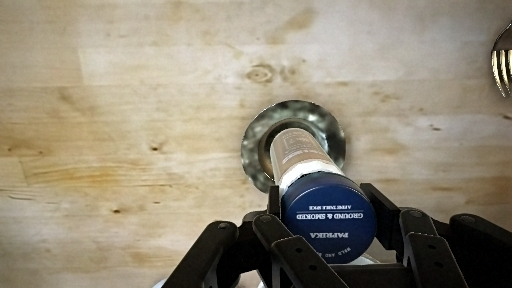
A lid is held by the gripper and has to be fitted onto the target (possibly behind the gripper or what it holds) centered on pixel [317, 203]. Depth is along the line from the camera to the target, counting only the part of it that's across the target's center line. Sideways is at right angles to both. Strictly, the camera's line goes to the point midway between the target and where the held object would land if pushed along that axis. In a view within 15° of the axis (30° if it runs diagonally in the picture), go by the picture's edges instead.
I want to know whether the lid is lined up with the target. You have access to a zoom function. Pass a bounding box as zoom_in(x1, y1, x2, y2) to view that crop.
zoom_in(250, 140, 380, 270)
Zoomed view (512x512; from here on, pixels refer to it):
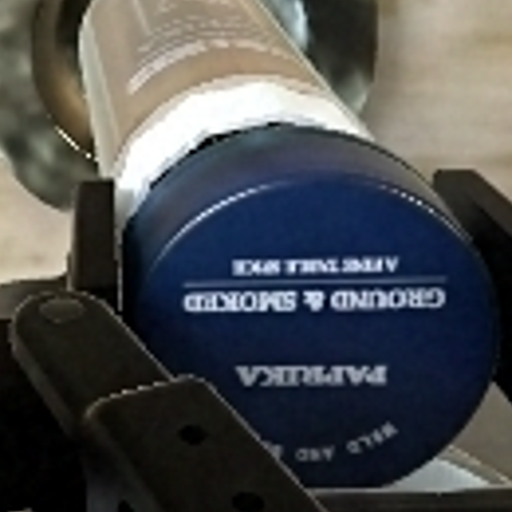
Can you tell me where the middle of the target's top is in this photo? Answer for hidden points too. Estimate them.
(266, 249)
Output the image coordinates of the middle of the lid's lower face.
(286, 287)
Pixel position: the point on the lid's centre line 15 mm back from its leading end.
(310, 344)
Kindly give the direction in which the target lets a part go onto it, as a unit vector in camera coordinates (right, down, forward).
[-0.02, -0.29, 0.96]
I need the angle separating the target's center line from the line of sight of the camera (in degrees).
32°
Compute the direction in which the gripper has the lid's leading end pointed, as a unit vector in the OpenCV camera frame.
[0.04, -0.26, 0.97]
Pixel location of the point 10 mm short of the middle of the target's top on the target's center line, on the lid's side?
(283, 284)
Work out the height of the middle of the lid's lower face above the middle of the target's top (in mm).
6 mm
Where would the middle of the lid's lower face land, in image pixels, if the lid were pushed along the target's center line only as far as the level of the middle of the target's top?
(276, 267)
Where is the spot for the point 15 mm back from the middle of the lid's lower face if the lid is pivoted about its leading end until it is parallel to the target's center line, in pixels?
(315, 347)
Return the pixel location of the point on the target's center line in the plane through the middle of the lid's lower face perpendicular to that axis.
(276, 269)
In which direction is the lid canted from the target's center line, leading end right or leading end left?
Right
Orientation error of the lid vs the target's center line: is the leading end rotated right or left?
Right
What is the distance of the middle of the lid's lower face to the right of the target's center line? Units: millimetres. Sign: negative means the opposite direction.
0
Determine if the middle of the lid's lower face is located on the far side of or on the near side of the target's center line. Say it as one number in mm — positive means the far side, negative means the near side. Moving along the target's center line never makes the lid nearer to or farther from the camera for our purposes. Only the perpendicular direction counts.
4
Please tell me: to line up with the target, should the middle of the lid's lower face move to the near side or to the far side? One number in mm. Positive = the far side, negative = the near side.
-4
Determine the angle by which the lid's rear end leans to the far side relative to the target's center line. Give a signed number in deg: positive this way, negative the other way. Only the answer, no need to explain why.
-3
